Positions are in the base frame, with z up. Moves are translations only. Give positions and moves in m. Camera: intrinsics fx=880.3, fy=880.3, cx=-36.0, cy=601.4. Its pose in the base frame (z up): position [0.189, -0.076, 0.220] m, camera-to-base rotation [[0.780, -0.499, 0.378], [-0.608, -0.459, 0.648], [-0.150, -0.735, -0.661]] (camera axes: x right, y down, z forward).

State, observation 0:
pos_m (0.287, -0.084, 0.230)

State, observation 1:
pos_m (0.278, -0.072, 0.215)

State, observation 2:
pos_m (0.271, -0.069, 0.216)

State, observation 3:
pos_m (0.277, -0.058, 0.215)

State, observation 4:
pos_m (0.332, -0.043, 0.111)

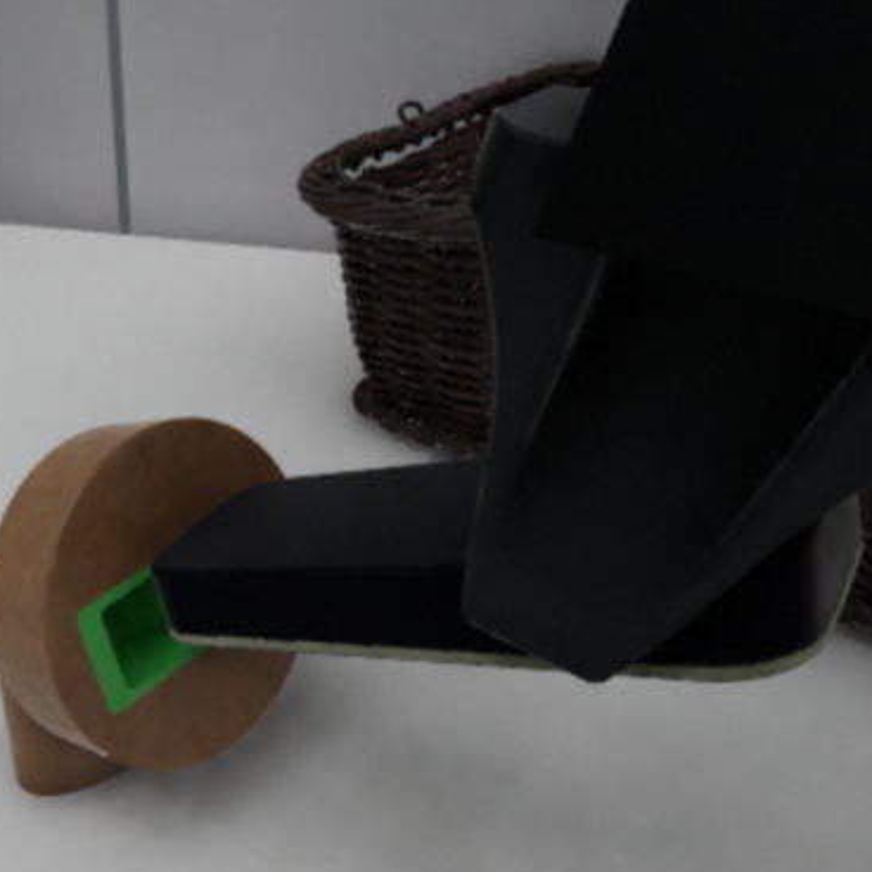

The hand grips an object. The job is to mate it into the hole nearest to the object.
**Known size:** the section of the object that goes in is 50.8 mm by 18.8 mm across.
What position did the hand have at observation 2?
(0.271, -0.069, 0.216)
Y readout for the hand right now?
-0.043 m
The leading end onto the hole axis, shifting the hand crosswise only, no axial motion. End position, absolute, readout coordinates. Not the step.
(0.333, -0.049, 0.099)
